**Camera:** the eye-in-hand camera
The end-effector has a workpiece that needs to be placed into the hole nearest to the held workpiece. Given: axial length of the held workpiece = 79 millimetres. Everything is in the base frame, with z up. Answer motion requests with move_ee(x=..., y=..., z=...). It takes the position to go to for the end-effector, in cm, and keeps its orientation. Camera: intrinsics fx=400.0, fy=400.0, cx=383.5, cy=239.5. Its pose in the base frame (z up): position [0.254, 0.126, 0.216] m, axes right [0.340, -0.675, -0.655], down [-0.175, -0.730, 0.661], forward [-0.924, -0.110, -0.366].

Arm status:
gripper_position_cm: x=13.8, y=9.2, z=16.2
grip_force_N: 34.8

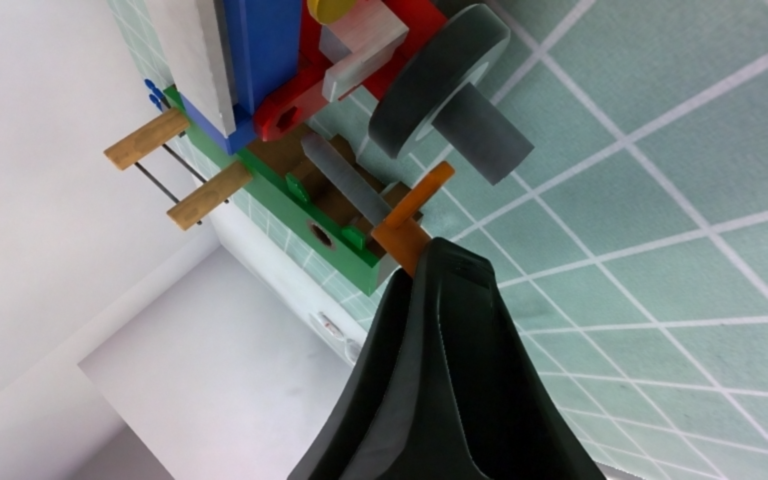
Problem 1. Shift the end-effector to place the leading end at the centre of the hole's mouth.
move_ee(x=14.3, y=9.8, z=16.4)
